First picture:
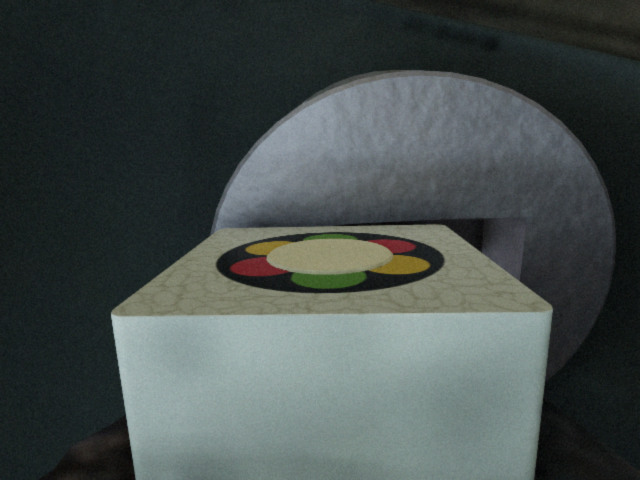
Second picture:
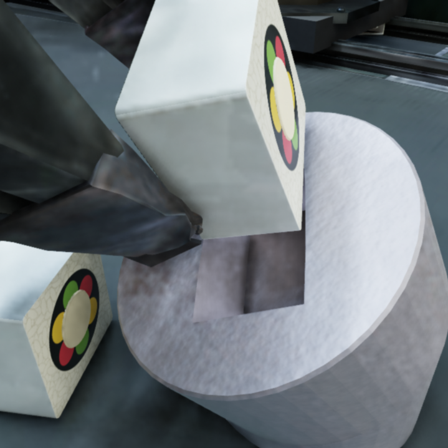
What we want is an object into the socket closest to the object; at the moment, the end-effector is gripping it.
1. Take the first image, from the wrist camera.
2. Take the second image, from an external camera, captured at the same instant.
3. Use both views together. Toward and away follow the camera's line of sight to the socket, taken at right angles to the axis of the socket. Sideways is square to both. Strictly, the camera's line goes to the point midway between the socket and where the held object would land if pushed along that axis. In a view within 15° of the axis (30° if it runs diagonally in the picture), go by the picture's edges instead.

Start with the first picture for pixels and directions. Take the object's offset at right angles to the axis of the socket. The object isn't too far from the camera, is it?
No, it isn't.

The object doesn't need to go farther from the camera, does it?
Yes, it does.

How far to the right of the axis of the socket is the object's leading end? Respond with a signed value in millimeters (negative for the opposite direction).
-13.0

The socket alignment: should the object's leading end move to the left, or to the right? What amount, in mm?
Right, 13.0 mm

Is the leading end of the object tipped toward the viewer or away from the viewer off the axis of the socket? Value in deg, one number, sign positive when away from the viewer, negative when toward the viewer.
9

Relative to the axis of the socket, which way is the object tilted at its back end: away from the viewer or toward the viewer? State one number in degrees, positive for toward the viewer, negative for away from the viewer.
9

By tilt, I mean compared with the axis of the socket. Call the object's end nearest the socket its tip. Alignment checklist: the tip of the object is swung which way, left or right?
left

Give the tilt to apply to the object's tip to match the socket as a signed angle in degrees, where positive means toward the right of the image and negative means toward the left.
+3°

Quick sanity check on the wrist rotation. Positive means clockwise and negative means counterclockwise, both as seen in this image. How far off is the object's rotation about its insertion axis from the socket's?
2°

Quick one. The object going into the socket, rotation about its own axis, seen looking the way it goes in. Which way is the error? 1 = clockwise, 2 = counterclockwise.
1
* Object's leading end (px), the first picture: [332, 285]
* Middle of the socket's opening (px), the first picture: [404, 285]
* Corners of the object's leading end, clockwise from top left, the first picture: [220, 228], [443, 224], [438, 340], [229, 342]
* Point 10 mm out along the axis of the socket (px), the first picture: [412, 314]
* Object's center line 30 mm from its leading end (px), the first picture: [330, 380]
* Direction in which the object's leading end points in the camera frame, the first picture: [0.03, -0.23, 0.97]
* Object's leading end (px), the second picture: [258, 169]
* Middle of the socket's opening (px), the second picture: [251, 229]
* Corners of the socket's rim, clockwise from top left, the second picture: [213, 175], [304, 148], [306, 303], [190, 323]
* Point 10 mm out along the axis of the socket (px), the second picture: [231, 203]
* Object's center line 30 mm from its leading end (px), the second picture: [211, 61]
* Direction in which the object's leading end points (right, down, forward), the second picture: [0.27, 0.56, 0.78]
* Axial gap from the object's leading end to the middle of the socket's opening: 4.9 mm
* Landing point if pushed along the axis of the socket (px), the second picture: [267, 182]
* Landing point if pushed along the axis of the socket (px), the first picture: [332, 273]
